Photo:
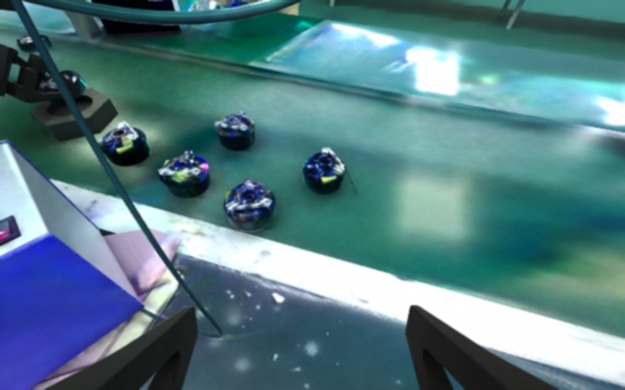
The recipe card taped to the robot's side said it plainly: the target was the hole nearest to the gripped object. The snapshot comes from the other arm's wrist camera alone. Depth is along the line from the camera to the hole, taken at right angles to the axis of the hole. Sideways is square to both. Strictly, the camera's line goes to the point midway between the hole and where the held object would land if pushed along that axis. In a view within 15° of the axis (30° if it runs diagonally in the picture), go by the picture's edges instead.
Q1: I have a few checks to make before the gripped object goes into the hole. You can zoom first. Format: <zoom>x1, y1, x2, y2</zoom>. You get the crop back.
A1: <zoom>0, 60, 100, 160</zoom>
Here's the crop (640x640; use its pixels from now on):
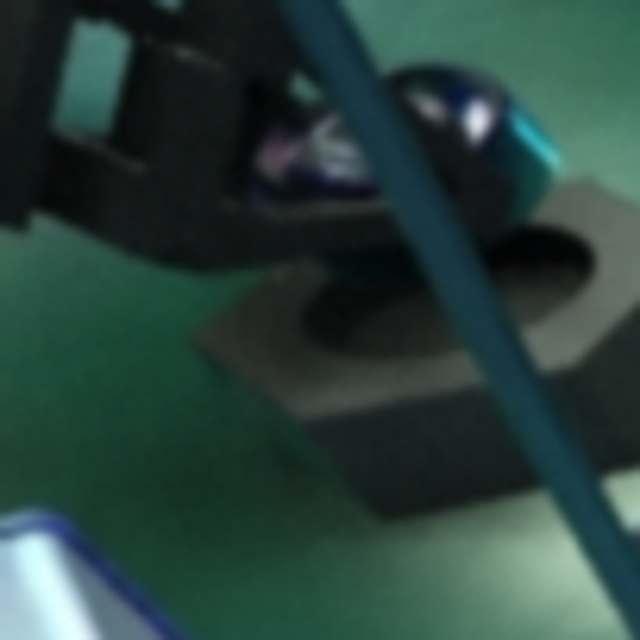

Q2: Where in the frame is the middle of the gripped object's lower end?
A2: (434, 200)

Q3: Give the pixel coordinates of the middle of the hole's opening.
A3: (452, 288)

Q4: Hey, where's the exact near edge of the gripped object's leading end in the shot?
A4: (477, 257)

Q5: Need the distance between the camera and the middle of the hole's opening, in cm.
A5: 65.4 cm

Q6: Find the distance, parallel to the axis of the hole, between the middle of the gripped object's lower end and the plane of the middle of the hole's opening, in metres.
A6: 0.016 m

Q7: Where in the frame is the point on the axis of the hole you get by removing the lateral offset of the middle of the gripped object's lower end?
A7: (413, 233)

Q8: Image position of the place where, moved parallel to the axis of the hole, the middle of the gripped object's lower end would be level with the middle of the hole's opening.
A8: (472, 255)

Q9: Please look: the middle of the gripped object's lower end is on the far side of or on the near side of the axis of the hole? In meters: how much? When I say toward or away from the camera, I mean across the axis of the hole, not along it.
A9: Hard to tell from this view: somewhere between 0.004 m to the far side and 0.018 m to the far side. A closer look or another angle would help.

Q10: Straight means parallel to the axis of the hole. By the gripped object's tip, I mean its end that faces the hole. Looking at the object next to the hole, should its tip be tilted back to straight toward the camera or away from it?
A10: Its tip should be tilted back toward the camera.

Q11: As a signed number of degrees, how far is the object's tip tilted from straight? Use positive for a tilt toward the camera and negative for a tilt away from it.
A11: -4.1°

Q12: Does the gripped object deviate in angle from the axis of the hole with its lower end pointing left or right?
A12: Right

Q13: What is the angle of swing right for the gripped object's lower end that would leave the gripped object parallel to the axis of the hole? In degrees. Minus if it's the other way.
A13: -10.5
